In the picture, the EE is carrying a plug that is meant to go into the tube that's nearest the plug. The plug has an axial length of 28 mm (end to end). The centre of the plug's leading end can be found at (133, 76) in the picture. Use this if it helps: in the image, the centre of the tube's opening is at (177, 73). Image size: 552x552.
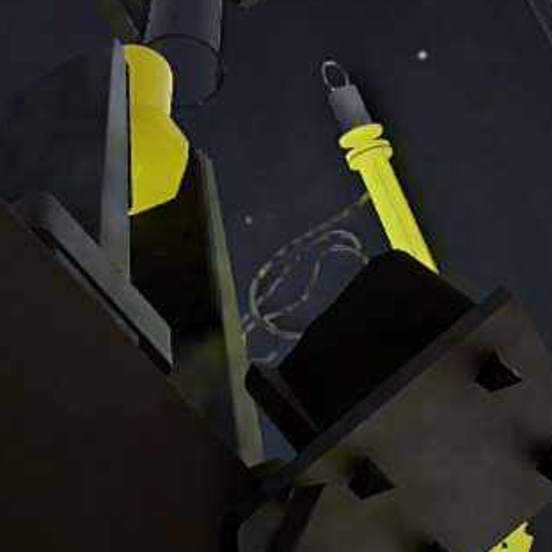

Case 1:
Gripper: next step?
Shift the plug 8.9 mm right and 1.3 mm closer to the camera. Then push it straight in.
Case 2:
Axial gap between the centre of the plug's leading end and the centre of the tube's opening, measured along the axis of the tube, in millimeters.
1.4 mm
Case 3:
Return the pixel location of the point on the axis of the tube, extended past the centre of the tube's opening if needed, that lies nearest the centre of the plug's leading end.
(177, 77)
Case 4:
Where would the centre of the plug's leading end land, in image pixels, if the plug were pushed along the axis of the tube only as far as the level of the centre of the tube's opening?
(133, 72)
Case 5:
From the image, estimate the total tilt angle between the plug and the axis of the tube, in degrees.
1
